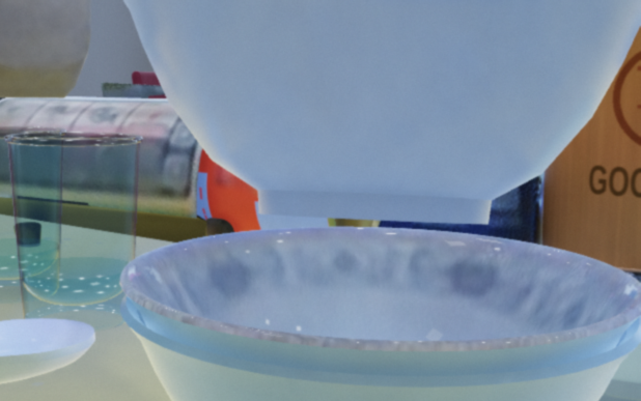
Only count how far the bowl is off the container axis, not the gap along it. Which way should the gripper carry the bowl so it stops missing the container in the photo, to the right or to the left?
It should carry it to the right.
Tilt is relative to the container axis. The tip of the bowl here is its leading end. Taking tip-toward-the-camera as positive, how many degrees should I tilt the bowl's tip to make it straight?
-8 degrees
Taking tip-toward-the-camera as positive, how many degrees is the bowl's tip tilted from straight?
8 degrees
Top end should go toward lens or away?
toward
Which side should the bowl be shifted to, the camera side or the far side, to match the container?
The far side, 5.7 mm.
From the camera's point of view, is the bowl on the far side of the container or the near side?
The near side
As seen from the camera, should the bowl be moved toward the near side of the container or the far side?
far
